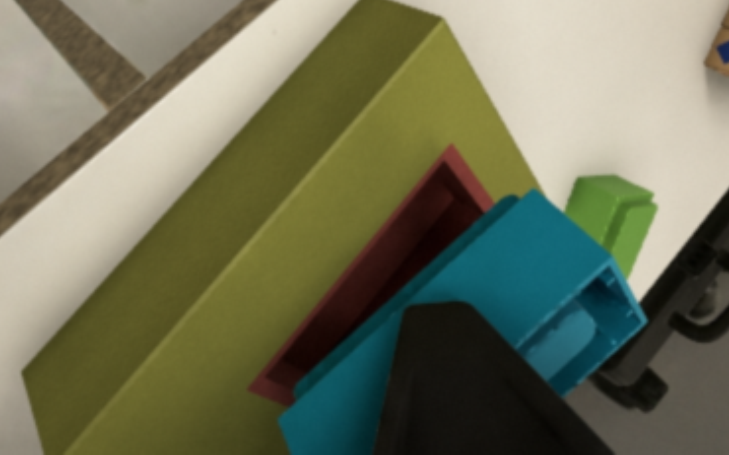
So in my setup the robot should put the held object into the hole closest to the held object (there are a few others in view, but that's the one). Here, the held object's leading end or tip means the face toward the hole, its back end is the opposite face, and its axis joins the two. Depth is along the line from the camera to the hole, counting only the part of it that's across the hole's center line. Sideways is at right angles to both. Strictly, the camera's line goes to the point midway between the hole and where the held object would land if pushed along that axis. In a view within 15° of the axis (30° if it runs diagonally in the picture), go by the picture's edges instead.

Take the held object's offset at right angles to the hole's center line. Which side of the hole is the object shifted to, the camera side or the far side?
The camera side, 16.4 mm.
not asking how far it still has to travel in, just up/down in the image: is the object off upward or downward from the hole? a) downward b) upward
b
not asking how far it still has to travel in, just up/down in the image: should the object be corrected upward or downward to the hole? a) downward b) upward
a
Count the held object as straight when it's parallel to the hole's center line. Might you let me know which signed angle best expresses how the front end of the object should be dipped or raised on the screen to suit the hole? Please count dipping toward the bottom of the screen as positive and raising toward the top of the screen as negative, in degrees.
+12°
